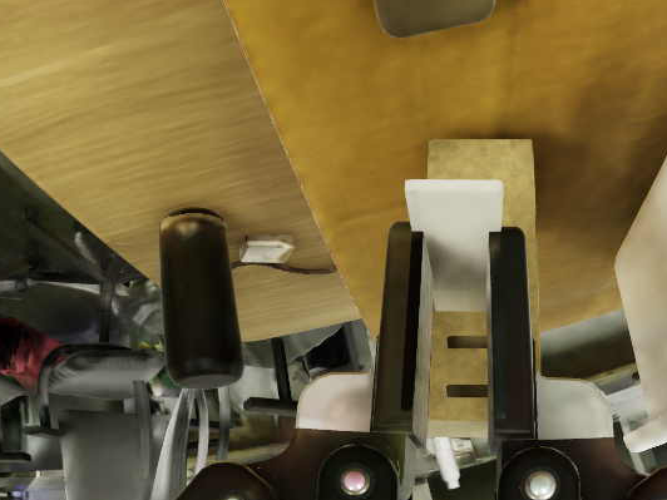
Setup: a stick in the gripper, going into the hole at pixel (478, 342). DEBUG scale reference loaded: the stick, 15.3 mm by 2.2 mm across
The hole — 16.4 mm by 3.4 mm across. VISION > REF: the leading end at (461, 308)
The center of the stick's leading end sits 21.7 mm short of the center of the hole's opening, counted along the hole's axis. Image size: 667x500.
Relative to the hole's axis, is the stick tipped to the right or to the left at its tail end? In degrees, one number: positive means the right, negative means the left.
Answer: 0
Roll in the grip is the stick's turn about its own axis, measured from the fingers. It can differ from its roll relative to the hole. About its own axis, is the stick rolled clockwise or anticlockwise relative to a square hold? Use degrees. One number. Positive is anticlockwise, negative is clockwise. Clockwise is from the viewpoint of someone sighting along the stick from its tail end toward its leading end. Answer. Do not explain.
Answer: 0
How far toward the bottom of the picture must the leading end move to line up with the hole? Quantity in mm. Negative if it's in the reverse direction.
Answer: 3
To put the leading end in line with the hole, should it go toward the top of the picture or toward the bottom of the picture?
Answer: down
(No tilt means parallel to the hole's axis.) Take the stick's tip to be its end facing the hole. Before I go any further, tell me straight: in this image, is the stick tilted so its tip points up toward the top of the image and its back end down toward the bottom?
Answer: No
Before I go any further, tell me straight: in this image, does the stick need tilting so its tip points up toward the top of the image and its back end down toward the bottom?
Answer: Yes
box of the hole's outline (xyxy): [446, 335, 511, 348]
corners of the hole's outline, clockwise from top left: (446, 335), (511, 336), (511, 348), (446, 348)
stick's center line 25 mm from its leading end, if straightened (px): (460, 271)
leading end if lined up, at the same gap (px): (480, 319)
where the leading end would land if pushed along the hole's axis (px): (463, 333)
